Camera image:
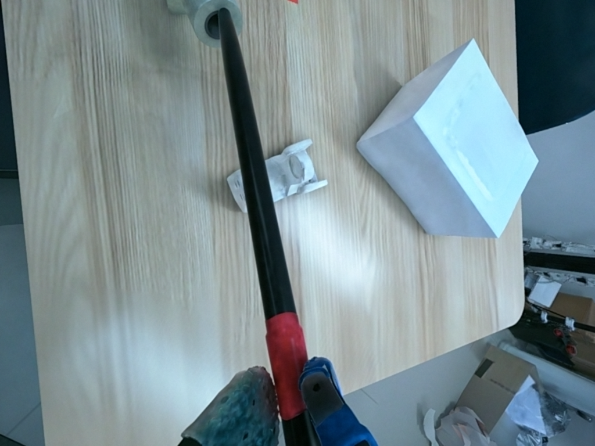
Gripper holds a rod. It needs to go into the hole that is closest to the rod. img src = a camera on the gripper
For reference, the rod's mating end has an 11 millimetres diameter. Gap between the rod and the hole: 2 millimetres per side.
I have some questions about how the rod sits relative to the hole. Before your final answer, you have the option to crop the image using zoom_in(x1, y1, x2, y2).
zoom_in(190, 0, 290, 100)
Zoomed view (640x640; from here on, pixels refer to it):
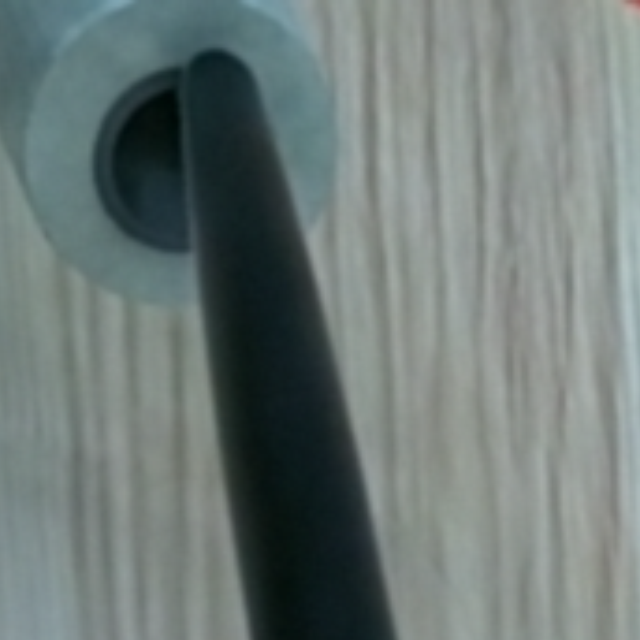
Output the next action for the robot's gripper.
Tilt the rod's rear end 9° right and 16° away from the camera, pivoting on its leading end. Move the rod 0.60 cm left and 0.64 cm away from the camera. Then slide it straight in.
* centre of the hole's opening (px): (187, 165)
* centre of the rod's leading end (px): (219, 80)
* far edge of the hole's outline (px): (217, 229)
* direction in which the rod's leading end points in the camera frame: [-0.22, -0.92, 0.31]
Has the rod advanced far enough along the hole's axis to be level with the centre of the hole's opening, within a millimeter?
yes
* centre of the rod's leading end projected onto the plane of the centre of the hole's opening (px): (216, 75)
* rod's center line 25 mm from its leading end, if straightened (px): (323, 316)
